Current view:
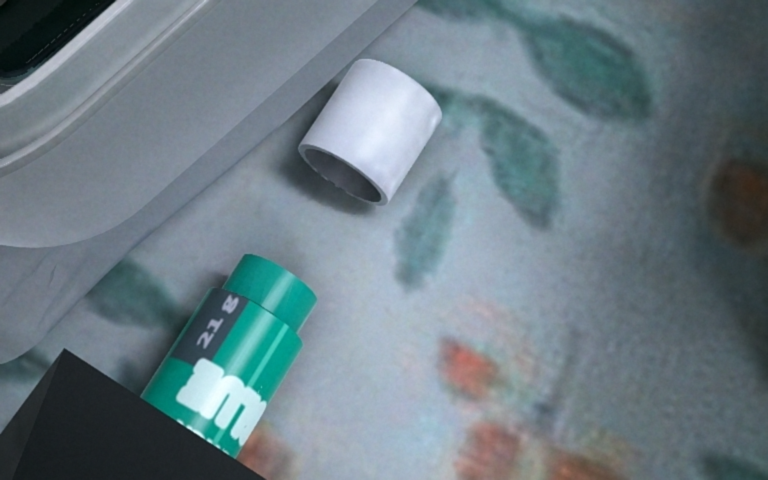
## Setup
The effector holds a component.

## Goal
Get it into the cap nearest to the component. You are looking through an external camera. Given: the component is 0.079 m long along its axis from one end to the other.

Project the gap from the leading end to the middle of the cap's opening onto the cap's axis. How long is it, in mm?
28 mm
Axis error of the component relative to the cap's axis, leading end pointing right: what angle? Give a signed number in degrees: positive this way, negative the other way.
-1
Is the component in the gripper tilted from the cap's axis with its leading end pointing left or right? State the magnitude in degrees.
1 deg left
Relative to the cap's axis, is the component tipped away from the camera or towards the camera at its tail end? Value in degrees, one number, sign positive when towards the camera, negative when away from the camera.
6
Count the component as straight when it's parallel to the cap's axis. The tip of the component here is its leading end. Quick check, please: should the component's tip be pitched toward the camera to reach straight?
Yes
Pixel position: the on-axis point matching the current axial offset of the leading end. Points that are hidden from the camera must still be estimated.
(275, 278)
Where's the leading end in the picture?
(280, 278)
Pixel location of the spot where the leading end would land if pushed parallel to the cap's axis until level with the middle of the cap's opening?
(347, 175)
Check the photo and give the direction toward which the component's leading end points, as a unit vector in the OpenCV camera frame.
[0.49, -0.81, 0.32]
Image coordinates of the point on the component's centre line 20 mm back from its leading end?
(232, 355)
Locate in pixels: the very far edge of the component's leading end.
(274, 288)
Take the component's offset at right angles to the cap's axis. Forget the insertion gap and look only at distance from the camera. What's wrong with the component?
Too close to the camera.
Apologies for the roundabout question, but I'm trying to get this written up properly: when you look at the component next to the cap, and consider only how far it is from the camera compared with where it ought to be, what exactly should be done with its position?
Move it farther from the camera
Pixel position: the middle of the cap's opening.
(342, 175)
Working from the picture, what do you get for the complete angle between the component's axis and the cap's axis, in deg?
6
